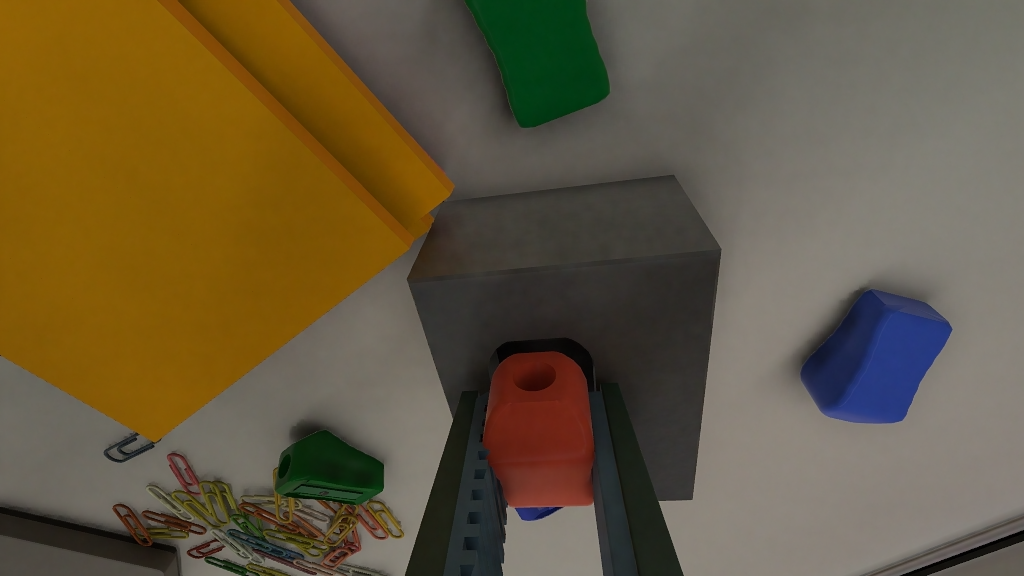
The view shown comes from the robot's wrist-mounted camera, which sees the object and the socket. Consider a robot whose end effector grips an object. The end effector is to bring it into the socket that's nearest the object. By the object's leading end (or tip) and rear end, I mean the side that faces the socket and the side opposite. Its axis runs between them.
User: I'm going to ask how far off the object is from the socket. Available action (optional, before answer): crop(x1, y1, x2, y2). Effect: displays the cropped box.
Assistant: crop(370, 280, 630, 540)
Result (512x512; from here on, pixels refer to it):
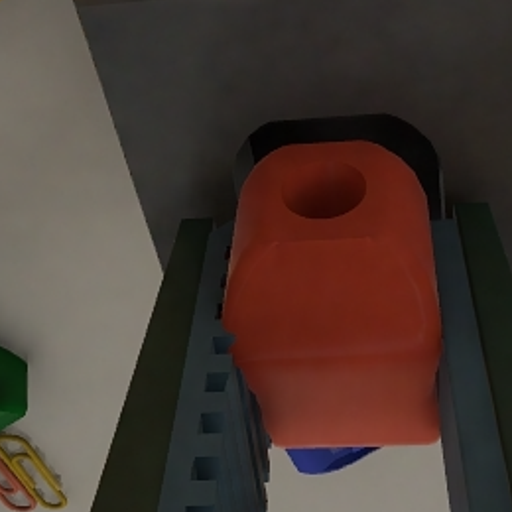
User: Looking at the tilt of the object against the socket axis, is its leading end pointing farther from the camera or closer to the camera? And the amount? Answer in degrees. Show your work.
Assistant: If it were straight, the object would be seen about 50° from end-on
It's seen about 46° from end-on
Its rear end leans 50 - 46 = 4° closer to the camera, so its leading end points farther from the camera
Final answer: 4° farther
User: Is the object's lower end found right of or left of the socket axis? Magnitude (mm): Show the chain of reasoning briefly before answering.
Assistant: Leading end at (341, 267), socket at (347, 244)
Gap along the axis ≈ 2.8 mm
Pushed straight in, it lands at (341, 247)
Its miss has a component of 5.8 px left
Scale that way ≈ 9.03 px/mm
Offset = 5.8 / 9.03 = 0.6 mm
Final answer: 0.6 mm left
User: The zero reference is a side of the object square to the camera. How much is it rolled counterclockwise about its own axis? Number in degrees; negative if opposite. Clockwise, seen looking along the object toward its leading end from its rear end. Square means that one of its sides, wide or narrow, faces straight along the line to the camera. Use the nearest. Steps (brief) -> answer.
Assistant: Across its leading end, its midline runs from (253, 271) to (430, 263)
Square to the camera, that would run from (252, 265) to (430, 269)
So it's rolled about 5° counterclockwise
Final answer: 5
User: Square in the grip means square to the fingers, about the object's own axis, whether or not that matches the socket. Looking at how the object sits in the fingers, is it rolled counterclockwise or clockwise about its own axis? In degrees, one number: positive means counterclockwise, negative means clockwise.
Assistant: 1
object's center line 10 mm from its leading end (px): (340, 342)
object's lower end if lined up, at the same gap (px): (347, 264)
